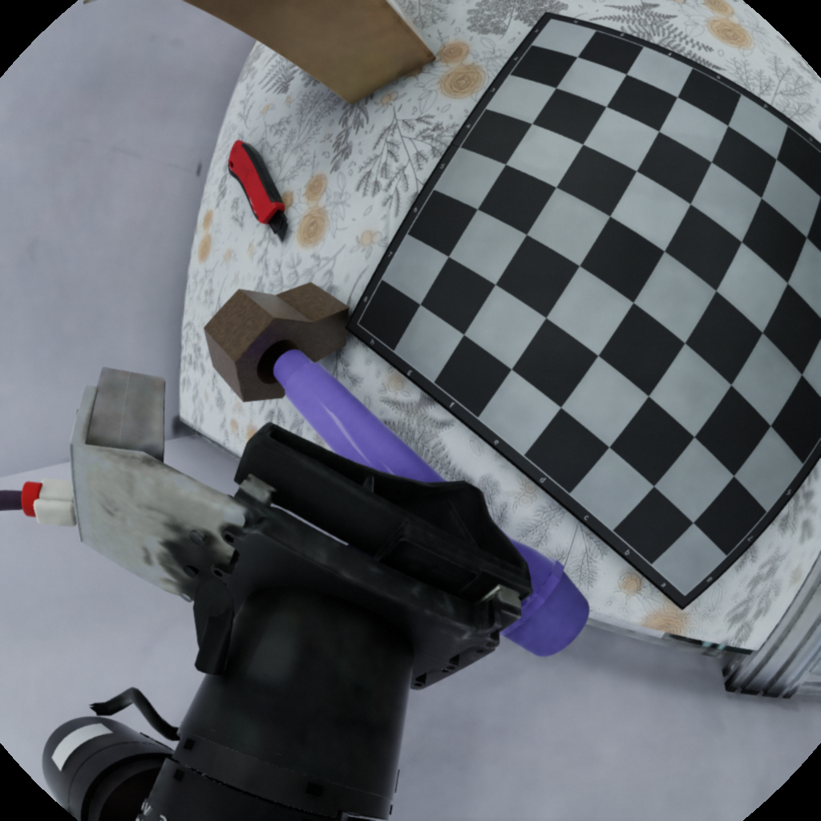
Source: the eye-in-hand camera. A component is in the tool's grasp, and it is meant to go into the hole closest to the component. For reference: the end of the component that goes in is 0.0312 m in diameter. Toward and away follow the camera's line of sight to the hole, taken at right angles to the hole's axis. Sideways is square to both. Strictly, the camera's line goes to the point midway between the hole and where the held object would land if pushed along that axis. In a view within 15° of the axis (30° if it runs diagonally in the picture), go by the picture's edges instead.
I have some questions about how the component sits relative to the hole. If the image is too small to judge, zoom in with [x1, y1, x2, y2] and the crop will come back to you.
[170, 260, 410, 500]
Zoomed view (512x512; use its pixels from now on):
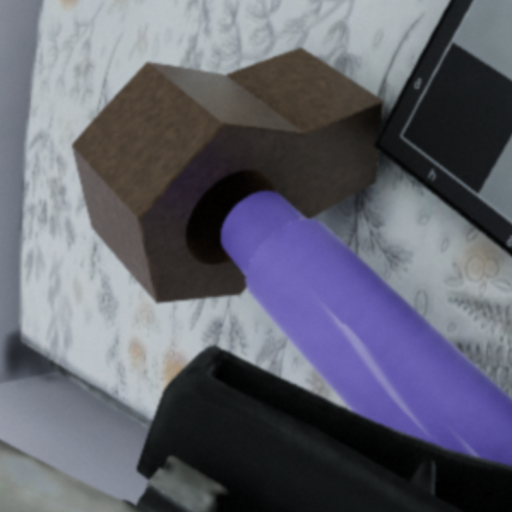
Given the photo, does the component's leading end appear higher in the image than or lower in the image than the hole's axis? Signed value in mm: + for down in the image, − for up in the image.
-3.5
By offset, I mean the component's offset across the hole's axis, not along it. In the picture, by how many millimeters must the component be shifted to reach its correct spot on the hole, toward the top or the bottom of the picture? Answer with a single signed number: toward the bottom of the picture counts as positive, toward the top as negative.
+3.5 mm
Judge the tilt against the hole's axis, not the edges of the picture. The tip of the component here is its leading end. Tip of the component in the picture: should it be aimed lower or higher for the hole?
lower
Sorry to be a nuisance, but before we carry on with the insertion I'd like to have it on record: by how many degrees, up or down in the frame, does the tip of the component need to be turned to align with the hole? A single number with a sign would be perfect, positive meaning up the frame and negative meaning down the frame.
-4°
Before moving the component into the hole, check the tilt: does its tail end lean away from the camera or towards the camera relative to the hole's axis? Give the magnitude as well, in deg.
0 deg
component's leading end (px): [252, 222]
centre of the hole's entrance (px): [231, 218]
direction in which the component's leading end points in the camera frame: [-0.70, -0.63, 0.35]
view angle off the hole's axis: 50 deg
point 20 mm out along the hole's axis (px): [268, 251]
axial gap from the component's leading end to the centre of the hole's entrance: 7.1 mm
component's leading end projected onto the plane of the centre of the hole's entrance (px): [239, 210]
